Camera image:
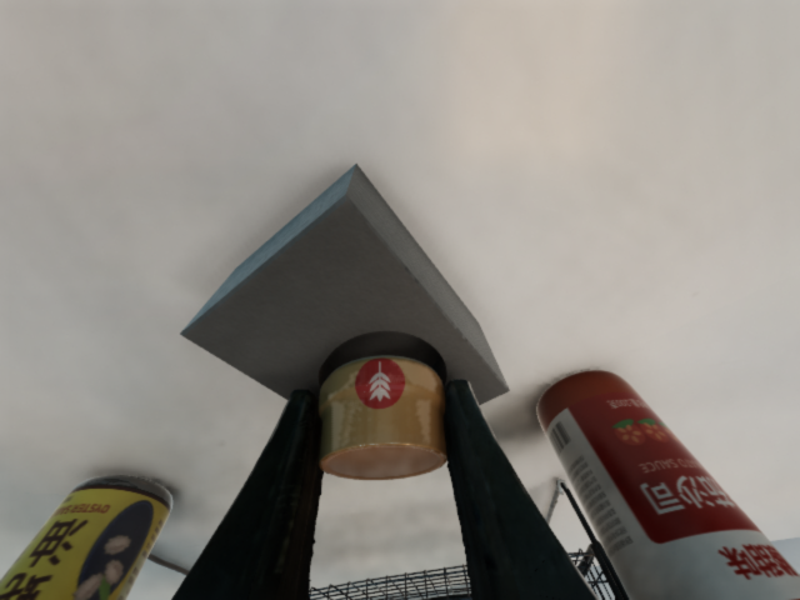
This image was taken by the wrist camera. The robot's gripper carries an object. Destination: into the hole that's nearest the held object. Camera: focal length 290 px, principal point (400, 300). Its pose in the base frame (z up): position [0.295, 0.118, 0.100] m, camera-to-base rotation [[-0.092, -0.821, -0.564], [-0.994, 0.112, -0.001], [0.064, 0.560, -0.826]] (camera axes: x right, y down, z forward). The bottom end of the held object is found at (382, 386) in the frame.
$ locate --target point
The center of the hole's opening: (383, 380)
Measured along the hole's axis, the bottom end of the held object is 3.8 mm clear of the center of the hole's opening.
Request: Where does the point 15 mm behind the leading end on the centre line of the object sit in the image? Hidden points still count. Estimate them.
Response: (383, 439)
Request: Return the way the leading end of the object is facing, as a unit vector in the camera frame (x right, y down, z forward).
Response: [-0.05, -0.72, 0.69]
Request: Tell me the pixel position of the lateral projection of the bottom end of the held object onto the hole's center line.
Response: (384, 390)
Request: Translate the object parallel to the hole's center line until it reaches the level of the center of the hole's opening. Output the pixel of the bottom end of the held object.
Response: (382, 377)
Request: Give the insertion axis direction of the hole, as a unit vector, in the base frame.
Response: [0.00, 0.00, -1.00]
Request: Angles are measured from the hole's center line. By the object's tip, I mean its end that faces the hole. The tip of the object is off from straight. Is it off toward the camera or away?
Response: toward
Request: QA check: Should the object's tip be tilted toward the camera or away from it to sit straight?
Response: The tip should be tilted 12° away from the camera.
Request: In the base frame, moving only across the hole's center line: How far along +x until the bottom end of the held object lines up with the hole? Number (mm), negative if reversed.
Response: -1.7
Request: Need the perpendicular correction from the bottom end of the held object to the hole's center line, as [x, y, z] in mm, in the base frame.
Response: [-1.7, -0.2, 0.0]
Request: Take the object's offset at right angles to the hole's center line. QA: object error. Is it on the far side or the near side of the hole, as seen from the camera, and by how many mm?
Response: Near side, 1.6 mm
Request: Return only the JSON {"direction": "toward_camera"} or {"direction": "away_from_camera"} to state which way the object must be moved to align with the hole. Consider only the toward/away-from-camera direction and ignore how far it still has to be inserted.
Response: {"direction": "away_from_camera"}
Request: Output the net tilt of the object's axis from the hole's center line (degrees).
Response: 12 degrees
